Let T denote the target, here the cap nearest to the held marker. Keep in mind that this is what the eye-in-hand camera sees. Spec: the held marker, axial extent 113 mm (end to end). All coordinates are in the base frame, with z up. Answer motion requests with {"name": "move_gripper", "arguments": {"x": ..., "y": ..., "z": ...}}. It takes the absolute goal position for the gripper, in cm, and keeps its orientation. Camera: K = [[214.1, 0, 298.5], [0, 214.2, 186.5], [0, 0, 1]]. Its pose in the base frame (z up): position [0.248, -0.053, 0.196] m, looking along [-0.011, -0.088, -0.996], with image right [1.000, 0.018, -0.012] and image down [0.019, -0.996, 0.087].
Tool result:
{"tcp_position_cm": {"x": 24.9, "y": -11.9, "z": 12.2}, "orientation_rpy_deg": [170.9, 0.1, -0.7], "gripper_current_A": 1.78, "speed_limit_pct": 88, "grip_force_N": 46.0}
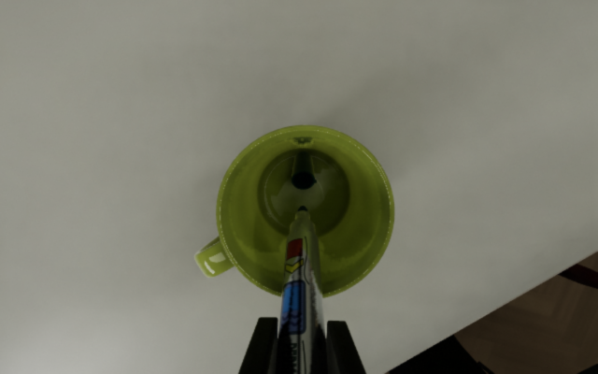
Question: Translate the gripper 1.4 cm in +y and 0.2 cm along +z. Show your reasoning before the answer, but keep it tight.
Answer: Now at {"x": 24.9, "y": -11.9, "z": 12.2}
Move by {"x": 0.0, "y": 1.4, "z": 0.2}
x: 24.9 + 0.0 = 24.9
y: -11.9 + 1.4 = -10.5
z: 12.2 + 0.2 = 12.4
Answer: {"name": "move_gripper", "arguments": {"x": 24.9, "y": -10.5, "z": 12.4}}

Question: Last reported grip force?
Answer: 46.0 N

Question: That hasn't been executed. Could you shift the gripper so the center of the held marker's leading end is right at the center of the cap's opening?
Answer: {"name": "move_gripper", "arguments": {"x": 24.9, "y": -10.4, "z": 9.7}}
